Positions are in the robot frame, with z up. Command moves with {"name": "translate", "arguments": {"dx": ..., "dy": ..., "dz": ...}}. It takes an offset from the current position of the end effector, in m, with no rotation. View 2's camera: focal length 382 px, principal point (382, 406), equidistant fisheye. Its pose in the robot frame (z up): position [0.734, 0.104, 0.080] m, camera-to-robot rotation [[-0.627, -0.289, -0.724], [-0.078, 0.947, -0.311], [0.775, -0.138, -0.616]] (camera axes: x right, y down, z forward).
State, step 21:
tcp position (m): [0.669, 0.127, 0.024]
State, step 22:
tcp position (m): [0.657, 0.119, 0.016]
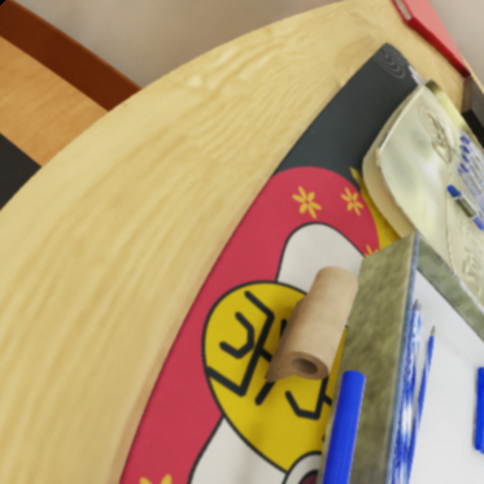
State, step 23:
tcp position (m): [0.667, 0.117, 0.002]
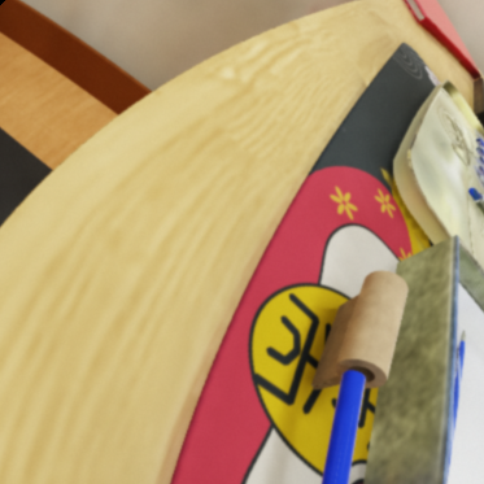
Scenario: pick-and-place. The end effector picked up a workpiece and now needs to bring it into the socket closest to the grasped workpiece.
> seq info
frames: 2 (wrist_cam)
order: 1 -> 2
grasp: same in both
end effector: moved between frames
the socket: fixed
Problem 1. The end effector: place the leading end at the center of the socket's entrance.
{"name": "translate", "arguments": {"dx": -0.003, "dy": -0.002, "dz": 0.000}}
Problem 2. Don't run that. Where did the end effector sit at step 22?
[0.657, 0.119, 0.016]
